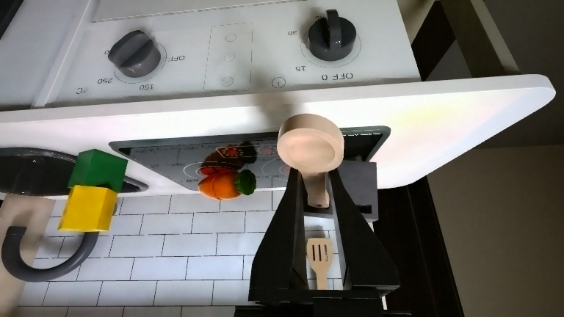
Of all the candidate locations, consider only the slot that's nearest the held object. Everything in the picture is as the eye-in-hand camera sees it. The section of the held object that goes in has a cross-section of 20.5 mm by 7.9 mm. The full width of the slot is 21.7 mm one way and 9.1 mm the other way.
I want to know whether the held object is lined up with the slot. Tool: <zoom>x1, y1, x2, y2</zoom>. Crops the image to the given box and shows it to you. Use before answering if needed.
<zoom>260, 150, 360, 250</zoom>
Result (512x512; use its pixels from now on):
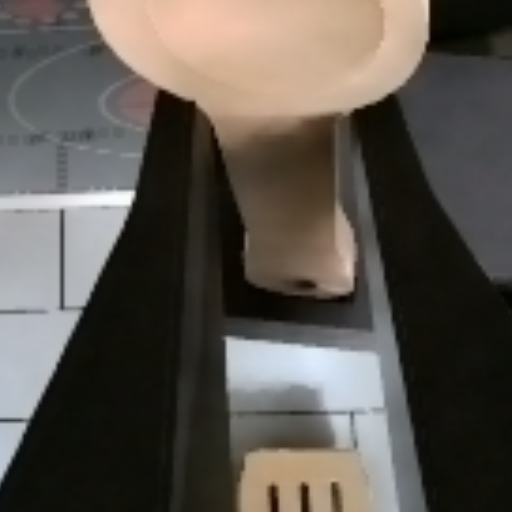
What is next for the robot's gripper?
Swing the held object's tail end 5° right and 4° down in the image, pivoting on its leading end. Then guide it straight in.
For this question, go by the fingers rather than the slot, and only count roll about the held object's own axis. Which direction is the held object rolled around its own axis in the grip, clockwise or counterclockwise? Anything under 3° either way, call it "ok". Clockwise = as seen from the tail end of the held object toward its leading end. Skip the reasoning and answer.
clockwise
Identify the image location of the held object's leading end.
(302, 276)
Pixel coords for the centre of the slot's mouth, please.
(301, 276)
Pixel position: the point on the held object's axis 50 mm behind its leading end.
(293, 200)
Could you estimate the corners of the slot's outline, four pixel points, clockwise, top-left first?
(249, 249), (356, 260), (355, 304), (246, 293)
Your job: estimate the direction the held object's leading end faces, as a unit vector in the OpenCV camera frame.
[0.18, 0.43, 0.89]
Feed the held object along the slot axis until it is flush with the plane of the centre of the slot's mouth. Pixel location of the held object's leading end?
(301, 277)
